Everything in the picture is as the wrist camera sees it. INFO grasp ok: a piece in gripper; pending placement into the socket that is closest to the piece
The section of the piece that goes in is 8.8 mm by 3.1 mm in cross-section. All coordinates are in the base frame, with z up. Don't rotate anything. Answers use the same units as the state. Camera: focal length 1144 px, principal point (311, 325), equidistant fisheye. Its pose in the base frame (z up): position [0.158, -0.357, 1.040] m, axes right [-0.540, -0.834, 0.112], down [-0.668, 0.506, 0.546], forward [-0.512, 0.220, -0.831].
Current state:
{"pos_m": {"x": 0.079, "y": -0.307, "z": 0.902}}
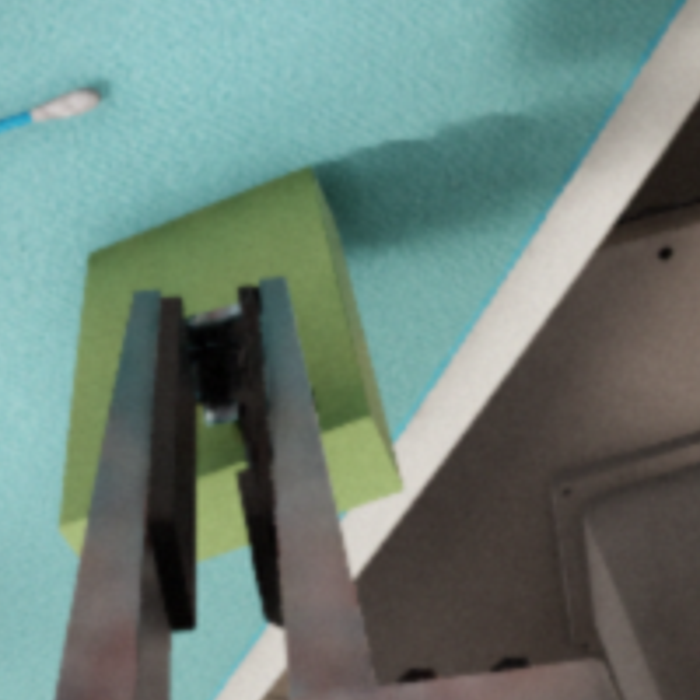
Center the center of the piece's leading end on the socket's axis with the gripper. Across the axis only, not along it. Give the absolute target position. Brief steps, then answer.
Now at {"x": 0.079, "y": -0.307, "z": 0.902}
Move by {"x": -0.001, "y": -0.005, "z": -0.003}
x: 0.079 - 0.001 = 0.078
y: -0.307 - 0.005 = -0.312
z: 0.902 - 0.003 = 0.899
Final answer: {"x": 0.078, "y": -0.312, "z": 0.899}
